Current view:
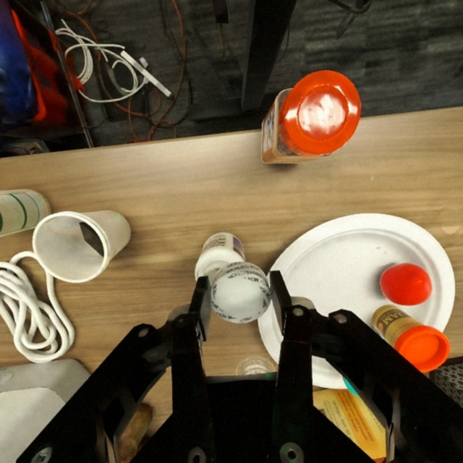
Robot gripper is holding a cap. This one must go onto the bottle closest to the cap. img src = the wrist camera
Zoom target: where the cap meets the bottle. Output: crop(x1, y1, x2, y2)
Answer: crop(160, 210, 310, 360)
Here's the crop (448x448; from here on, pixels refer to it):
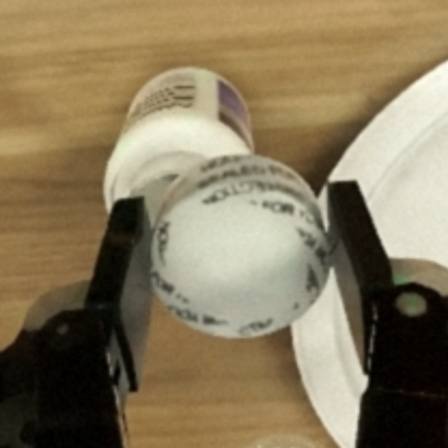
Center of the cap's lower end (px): (238, 224)
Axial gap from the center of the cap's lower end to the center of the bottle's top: 17.5 mm
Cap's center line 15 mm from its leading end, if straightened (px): (240, 256)
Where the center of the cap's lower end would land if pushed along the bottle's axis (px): (235, 193)
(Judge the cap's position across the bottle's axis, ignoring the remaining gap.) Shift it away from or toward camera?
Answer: Away
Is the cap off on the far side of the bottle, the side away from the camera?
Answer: No
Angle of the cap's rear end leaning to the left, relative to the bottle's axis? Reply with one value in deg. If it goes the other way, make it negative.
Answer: -0.2
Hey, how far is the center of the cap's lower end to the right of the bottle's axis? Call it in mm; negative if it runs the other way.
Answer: 15.1
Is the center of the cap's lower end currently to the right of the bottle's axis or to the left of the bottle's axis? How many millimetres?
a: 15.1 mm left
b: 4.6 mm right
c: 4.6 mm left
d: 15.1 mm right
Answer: d
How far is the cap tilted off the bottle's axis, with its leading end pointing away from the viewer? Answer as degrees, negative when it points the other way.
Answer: -5.4
